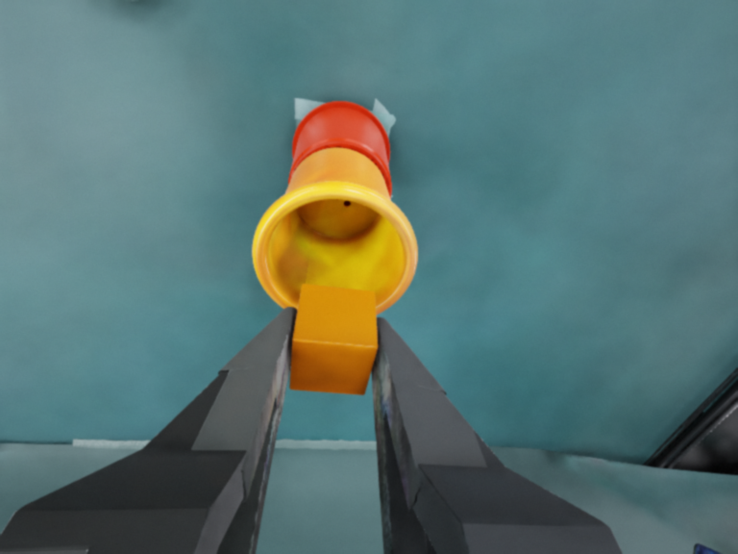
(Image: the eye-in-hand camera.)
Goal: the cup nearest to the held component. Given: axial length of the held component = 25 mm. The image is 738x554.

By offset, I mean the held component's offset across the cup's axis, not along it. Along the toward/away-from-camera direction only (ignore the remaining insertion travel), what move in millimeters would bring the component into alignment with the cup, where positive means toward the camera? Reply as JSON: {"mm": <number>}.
{"mm": 12.7}
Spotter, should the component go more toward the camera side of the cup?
Yes
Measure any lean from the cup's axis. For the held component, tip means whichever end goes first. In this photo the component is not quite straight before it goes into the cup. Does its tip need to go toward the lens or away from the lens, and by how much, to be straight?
Away from the lens, 4.7°
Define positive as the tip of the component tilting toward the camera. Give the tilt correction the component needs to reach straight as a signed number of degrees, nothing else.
-4.7
